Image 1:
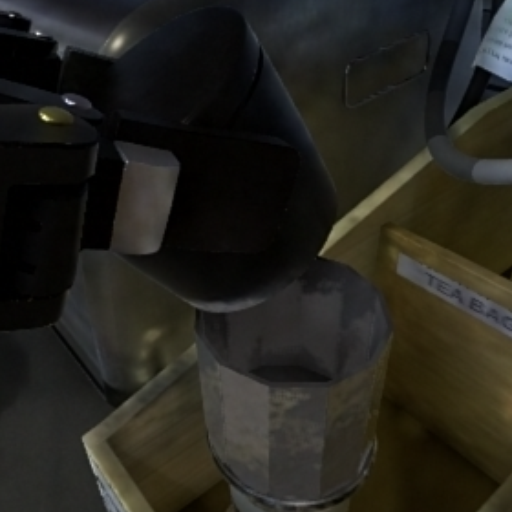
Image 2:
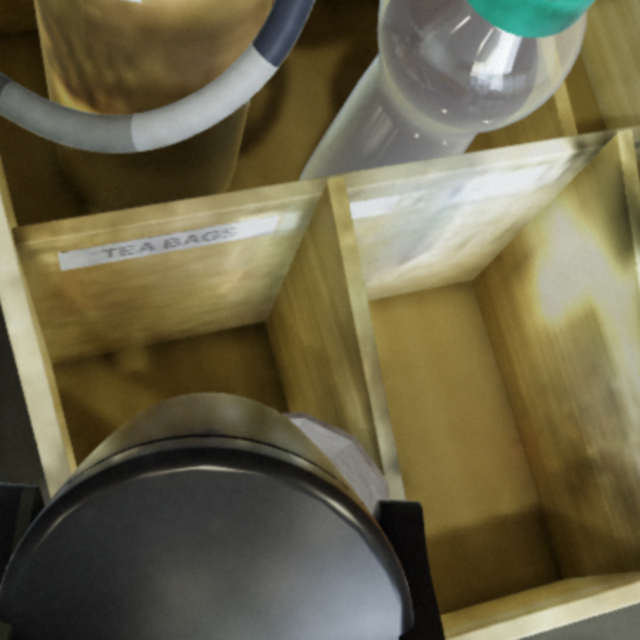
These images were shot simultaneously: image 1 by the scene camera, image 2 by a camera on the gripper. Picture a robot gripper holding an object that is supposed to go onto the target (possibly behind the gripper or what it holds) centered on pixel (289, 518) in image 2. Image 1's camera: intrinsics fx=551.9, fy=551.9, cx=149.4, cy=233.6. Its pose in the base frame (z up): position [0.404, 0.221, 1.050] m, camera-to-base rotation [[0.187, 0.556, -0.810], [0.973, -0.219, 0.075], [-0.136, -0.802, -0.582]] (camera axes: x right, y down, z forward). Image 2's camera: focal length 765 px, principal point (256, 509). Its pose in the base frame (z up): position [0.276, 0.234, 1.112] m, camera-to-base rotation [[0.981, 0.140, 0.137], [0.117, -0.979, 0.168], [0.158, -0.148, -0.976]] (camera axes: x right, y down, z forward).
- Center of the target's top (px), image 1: (288, 310)
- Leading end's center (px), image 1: (250, 233)
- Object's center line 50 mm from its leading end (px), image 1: (133, 101)
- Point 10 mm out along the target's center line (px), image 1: (289, 281)
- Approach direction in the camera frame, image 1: [0.14, 0.80, 0.58]
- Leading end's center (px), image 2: (210, 513)
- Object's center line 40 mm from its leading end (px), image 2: (210, 609)
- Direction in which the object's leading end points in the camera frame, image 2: [-0.06, -0.37, 0.93]
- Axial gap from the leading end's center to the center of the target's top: 13 mm
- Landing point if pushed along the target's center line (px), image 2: (204, 521)
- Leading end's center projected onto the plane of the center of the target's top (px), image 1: (251, 269)
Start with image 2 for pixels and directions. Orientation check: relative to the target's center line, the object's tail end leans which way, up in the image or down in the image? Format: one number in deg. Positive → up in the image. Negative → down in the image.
-30.2
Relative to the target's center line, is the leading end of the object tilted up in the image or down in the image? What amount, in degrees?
Up, 30.2°
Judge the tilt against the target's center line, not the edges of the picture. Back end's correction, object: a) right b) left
a
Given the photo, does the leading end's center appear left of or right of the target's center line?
Left
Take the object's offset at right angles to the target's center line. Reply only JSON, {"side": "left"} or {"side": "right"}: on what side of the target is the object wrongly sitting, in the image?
{"side": "left"}
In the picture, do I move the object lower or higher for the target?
Move it higher in the picture.
